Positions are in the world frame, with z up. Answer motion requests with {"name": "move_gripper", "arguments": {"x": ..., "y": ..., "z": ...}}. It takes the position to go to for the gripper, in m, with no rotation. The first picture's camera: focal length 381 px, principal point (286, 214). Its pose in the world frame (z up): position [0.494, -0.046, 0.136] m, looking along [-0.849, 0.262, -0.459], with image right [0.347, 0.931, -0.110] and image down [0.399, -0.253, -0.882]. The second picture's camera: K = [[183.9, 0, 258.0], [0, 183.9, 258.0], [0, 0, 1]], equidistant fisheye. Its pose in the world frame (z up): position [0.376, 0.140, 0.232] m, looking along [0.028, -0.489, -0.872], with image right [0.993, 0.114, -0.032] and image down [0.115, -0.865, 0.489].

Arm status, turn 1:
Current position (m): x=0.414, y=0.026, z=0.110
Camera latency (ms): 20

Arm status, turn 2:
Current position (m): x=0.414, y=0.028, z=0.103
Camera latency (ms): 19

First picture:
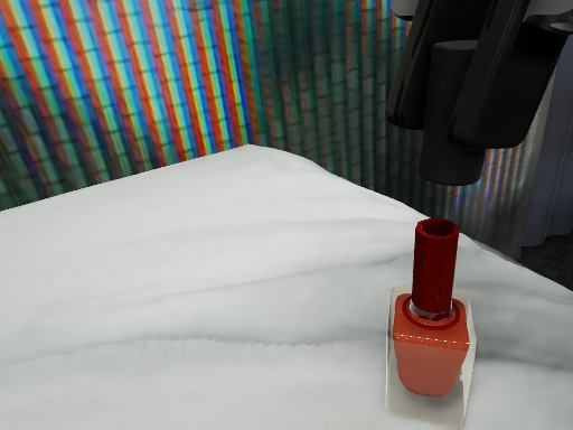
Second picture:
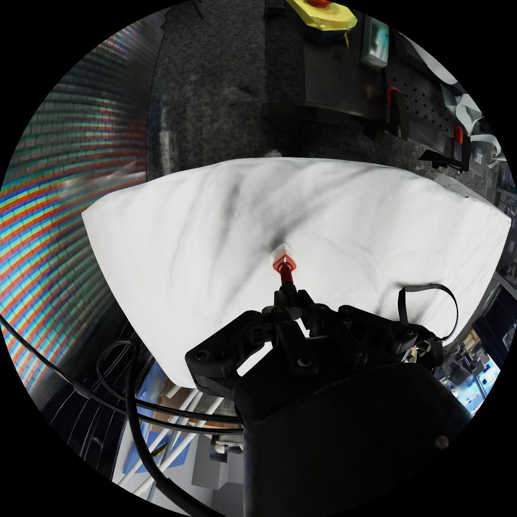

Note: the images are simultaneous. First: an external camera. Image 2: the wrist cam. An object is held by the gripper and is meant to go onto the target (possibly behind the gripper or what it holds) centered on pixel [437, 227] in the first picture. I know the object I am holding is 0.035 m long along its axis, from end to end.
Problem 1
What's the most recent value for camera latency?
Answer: 19 ms
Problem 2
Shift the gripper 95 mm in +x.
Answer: {"name": "move_gripper", "arguments": {"x": 0.509, "y": 0.028, "z": 0.103}}
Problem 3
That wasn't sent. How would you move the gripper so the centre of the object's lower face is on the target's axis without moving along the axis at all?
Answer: {"name": "move_gripper", "arguments": {"x": 0.417, "y": 0.023, "z": 0.103}}
